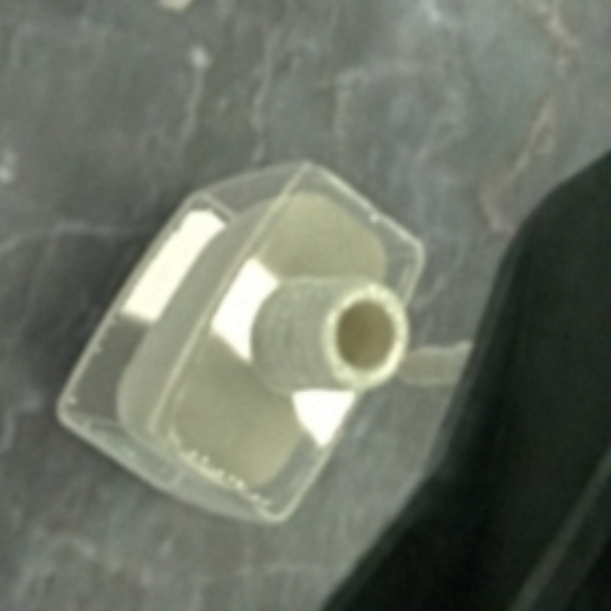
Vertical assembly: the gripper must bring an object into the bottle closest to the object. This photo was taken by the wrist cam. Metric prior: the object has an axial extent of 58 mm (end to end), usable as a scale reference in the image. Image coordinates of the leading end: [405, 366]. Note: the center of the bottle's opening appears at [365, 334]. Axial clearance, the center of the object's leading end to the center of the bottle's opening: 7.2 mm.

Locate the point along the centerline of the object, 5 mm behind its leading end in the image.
[431, 365]
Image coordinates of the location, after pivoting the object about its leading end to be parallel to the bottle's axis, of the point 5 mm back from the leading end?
[433, 366]
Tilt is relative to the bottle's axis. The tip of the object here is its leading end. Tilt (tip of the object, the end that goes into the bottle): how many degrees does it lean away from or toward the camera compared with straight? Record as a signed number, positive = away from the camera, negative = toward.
3°
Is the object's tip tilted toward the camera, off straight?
No.
